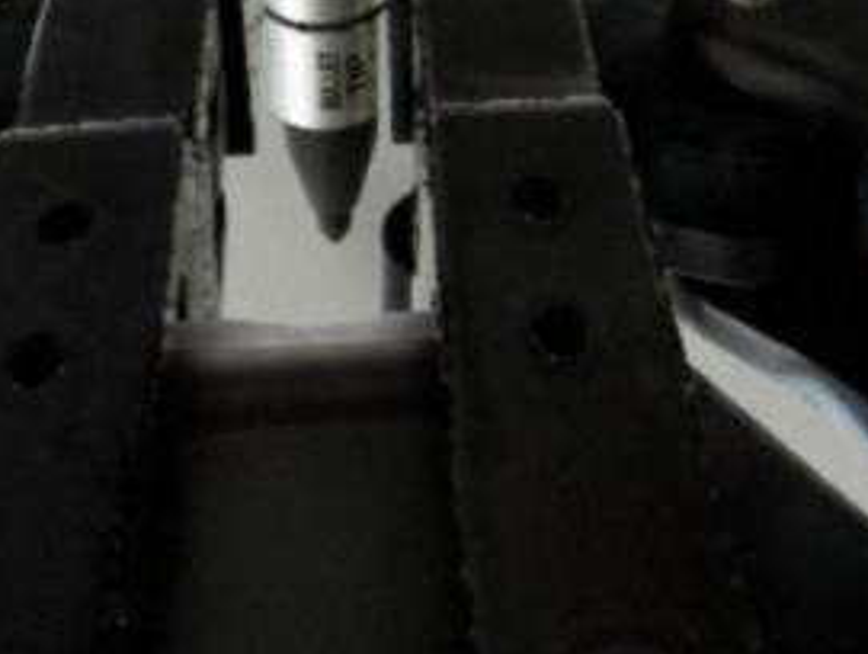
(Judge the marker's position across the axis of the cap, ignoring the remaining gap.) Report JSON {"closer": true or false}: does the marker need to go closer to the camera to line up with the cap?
{"closer": false}
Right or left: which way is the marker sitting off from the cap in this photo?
left
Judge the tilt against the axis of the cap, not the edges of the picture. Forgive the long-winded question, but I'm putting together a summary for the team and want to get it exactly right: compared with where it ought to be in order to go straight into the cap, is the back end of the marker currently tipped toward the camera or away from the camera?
Toward
